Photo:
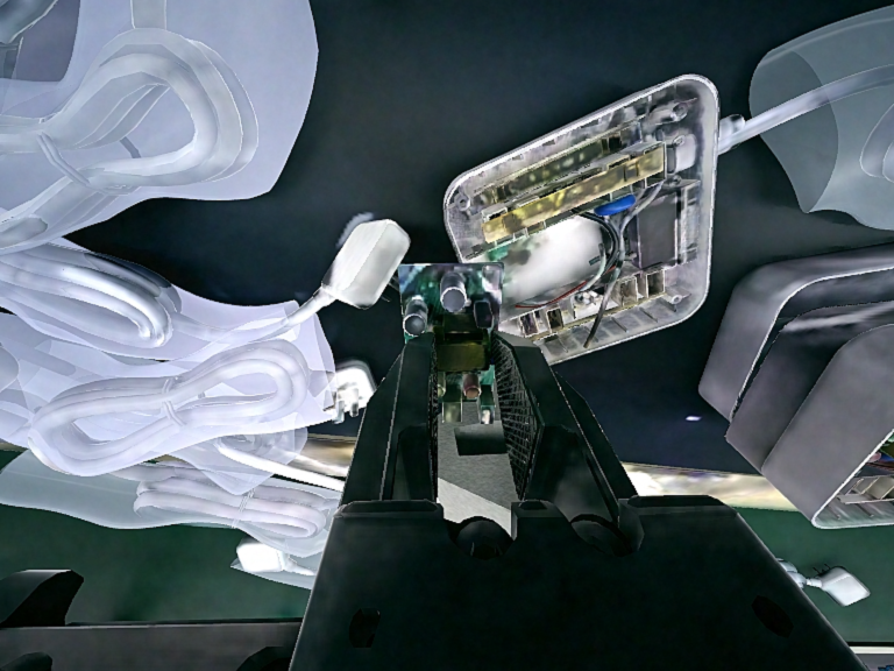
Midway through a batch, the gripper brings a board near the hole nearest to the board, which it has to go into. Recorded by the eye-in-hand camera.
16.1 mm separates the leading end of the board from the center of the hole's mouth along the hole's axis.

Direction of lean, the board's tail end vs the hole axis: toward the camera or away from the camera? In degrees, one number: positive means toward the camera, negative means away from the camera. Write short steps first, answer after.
If it were straight, the board would be seen about 44° from end-on
It's seen about 43° from end-on
Its tail end leans 44 - 43 = 1° toward the camera, so its leading end points away from the camera
Final answer: 1
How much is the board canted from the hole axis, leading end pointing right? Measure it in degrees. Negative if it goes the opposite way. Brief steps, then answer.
Leading end at (452, 412)
50 mm back along its center line: (452, 304)
If it were straight, that would be at (436, 304)
The difference has a component of 16.0 px right
At about 3.01 px/mm, that's 16.0 / 3.01 = 5.3 mm
Its tail end leans asin(5.3 / 50) = 6° that way, so its leading end points left
Final answer: -6
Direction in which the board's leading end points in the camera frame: [0.01, 0.85, 0.53]
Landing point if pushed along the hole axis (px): (455, 438)
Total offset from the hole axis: 18.7 mm
